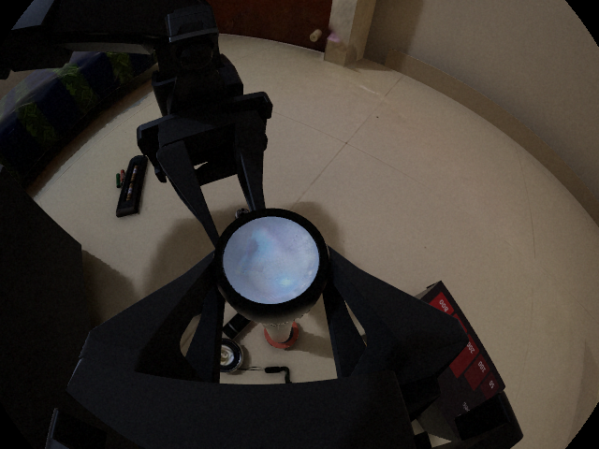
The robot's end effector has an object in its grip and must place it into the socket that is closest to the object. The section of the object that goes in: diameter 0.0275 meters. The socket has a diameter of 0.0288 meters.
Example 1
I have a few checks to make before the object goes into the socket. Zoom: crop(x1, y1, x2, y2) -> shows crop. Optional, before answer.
crop(240, 280, 340, 380)
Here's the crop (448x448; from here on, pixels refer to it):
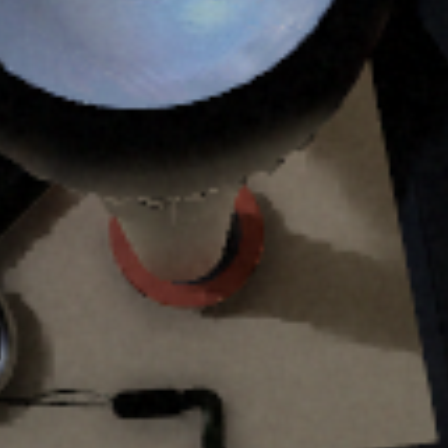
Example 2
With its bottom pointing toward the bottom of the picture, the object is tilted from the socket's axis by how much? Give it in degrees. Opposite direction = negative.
+1
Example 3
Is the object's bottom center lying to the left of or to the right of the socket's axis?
Left
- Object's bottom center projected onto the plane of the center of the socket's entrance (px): x=178, y=238
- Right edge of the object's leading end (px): x=225, y=239
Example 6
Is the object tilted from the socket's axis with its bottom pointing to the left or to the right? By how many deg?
Right, 1 degree
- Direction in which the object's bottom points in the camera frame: [-0.06, 0.54, 0.84]
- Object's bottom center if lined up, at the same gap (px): x=187, y=231
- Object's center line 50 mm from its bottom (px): x=176, y=215
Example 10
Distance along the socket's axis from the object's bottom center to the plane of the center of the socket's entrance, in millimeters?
Unclear when looking along the axis: roughly 0 to 23 mm. A look from the side would settle it.
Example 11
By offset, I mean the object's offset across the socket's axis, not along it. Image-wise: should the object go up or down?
Up
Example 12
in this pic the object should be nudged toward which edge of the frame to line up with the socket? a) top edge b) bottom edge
a
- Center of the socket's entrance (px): x=186, y=232
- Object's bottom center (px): x=178, y=238
